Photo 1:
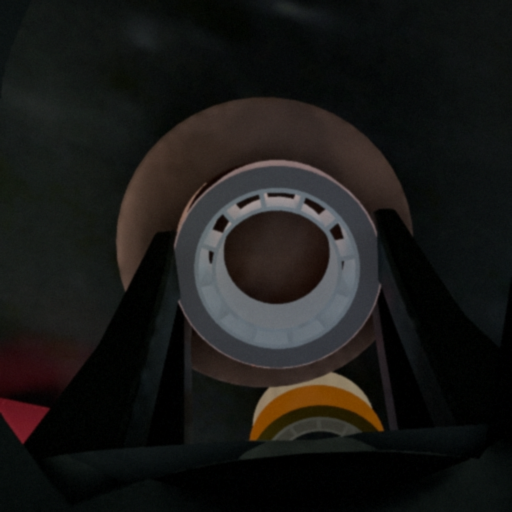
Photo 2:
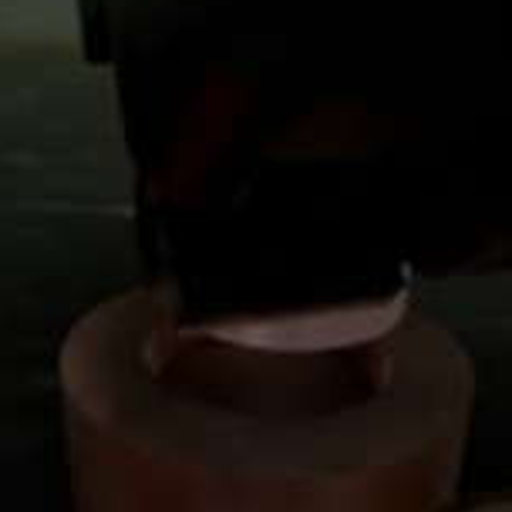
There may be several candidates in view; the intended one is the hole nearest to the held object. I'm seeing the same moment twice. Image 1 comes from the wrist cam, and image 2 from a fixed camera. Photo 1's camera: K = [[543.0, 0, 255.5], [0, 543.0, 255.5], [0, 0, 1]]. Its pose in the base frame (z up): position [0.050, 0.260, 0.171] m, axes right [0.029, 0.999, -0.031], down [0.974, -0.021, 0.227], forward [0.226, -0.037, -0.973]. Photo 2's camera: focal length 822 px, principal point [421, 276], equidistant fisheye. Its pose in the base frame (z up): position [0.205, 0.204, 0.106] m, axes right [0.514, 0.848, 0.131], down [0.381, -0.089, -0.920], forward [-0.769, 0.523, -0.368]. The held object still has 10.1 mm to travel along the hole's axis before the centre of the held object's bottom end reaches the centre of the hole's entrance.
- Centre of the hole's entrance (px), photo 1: [263, 251]
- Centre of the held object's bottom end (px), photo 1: [276, 253]
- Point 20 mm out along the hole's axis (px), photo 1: [261, 271]
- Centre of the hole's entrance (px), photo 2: [268, 350]
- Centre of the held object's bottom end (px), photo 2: [284, 295]
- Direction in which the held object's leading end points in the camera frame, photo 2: [-0.12, 0.92, 0.36]
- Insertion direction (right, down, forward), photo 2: [-0.13, 0.92, 0.37]
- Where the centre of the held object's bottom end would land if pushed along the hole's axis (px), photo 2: [281, 344]
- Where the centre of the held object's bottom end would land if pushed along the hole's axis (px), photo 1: [276, 244]
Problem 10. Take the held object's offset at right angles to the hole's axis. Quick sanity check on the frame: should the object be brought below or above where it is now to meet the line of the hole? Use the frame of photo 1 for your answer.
Below
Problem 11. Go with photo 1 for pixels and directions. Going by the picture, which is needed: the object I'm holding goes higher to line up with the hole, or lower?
lower
